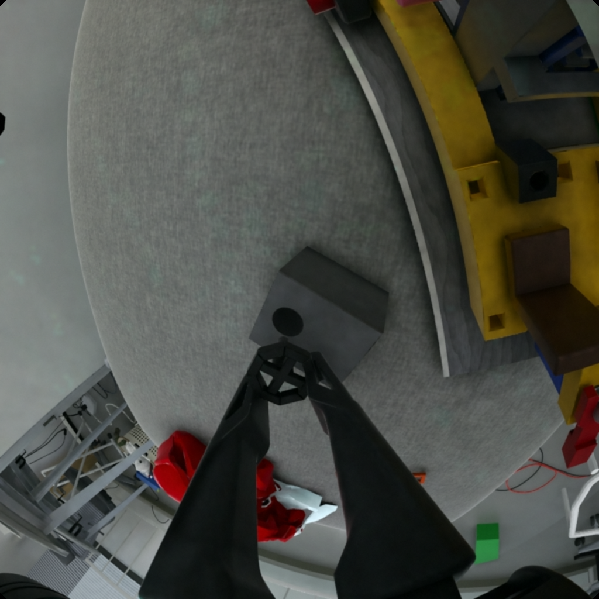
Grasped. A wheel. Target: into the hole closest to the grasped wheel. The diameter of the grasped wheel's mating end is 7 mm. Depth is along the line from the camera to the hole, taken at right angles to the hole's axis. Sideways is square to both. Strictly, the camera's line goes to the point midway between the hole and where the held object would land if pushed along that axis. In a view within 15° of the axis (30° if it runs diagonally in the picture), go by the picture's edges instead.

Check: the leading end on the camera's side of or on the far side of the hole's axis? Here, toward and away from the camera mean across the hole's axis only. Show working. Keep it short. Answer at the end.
Leading end at (283, 339), hole at (287, 322)
Gap along the axis ≈ 3.3 mm
Pushed straight in, it lands at (286, 334)
Its miss has a component of 10.6 px away from the camera
Scale that way ≈ 2.01 px/mm
Offset = 10.6 / 2.01 = 5.3 mm
So: far side
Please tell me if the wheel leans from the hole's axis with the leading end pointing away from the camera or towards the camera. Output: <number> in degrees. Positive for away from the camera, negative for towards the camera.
20
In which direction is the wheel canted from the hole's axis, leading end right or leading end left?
left
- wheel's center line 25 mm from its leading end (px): (282, 373)
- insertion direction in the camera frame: [0.33, -0.43, 0.84]
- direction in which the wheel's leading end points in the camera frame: [-0.04, -0.29, 0.95]
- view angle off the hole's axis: 38°
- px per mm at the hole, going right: 2.6
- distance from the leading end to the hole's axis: 5.8 mm
